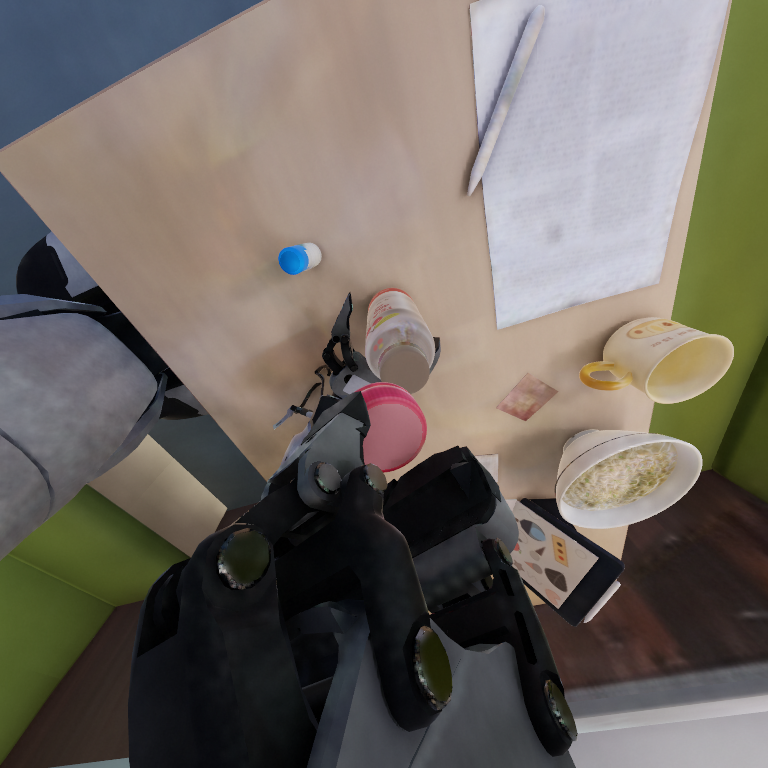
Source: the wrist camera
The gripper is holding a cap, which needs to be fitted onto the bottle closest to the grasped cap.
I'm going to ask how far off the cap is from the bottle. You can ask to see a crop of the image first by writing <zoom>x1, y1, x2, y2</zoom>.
<zoom>250, 260, 460, 470</zoom>
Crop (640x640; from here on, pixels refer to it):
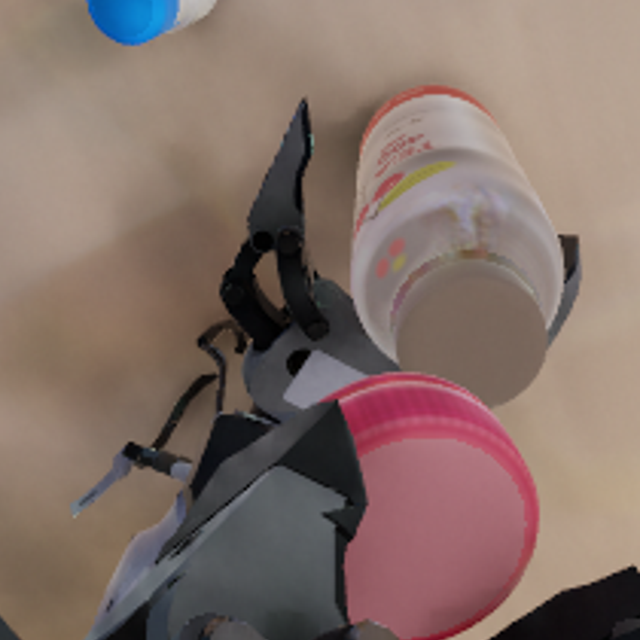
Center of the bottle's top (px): (472, 348)
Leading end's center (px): (393, 488)
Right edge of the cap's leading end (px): (510, 462)
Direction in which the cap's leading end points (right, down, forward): [-0.22, -0.33, 0.92]
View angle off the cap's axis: 29.6 degrees
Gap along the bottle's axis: 67.0 mm
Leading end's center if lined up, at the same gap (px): (510, 530)
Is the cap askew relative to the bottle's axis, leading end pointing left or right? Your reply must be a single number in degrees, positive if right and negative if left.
-12.1
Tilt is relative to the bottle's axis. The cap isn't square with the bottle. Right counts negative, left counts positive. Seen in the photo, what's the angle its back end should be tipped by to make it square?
12.1°
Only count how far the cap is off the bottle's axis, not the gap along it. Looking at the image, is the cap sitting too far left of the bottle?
Yes
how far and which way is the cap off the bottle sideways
18.9 mm left
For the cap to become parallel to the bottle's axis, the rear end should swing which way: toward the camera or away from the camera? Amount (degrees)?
Away, 9.0 degrees
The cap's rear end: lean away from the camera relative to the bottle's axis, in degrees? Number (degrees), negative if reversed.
-9.0
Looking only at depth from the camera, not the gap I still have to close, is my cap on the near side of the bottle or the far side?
It's on the near side.
